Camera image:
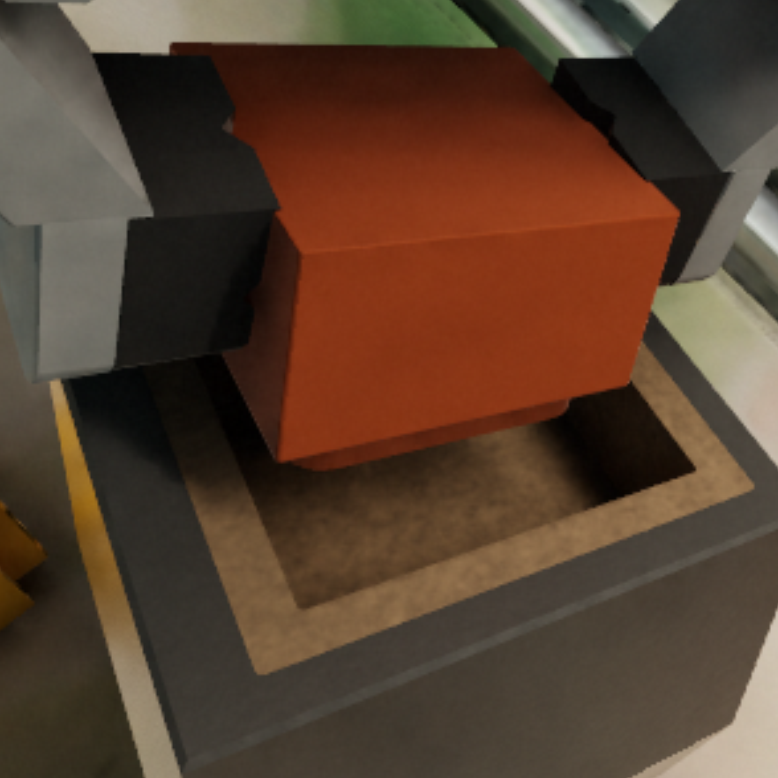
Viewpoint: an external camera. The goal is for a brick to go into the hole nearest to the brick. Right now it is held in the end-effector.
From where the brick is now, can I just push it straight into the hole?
Not yet. Swing the brick's back end 4° left and 4° to the near side, pivoting on its leading end. Shift the brick 4.5 mm right and 3.0 mm to the near side. Then slide it straight in.
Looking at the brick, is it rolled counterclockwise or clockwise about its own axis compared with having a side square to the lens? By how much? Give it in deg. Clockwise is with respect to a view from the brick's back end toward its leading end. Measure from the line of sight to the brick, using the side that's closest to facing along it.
27° counterclockwise
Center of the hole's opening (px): [438, 393]
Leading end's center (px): [390, 353]
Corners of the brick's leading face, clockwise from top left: [196, 291], [462, 259], [581, 414], [293, 482]
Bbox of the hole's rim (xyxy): [175, 247, 698, 612]
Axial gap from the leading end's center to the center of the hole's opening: 2.0 mm
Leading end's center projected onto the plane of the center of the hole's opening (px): [390, 369]
